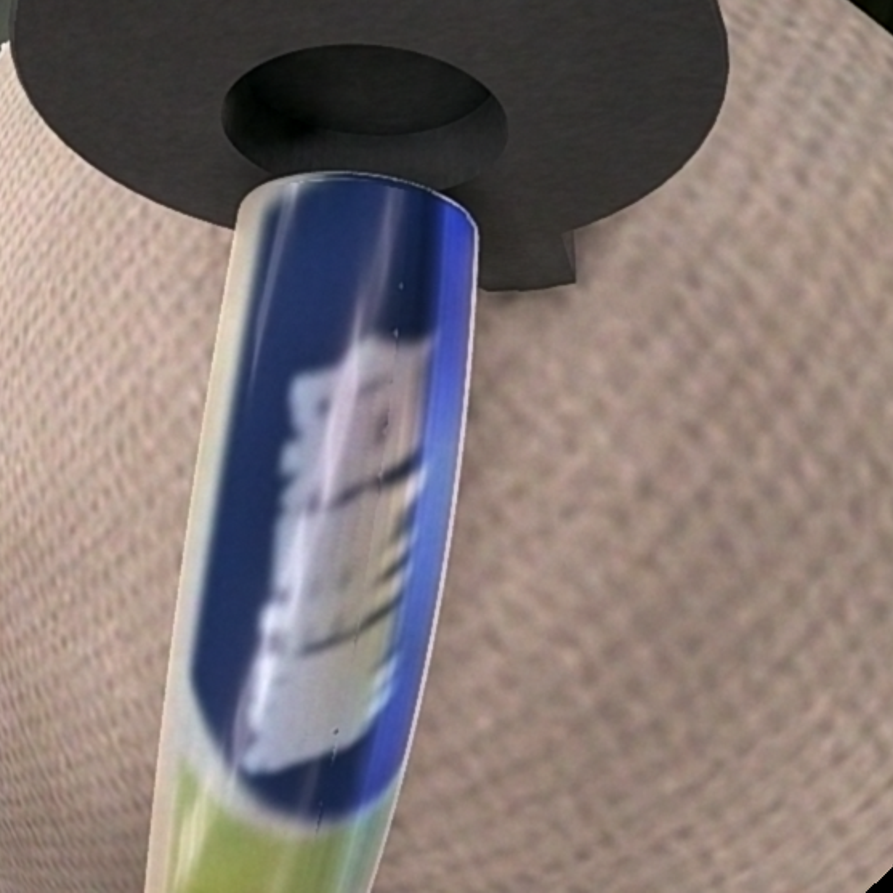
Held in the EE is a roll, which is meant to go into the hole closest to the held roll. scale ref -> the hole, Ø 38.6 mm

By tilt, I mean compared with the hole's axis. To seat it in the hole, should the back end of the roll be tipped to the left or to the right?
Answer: right

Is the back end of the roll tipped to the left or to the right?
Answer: left

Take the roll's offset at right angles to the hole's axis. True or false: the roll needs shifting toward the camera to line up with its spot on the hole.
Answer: True
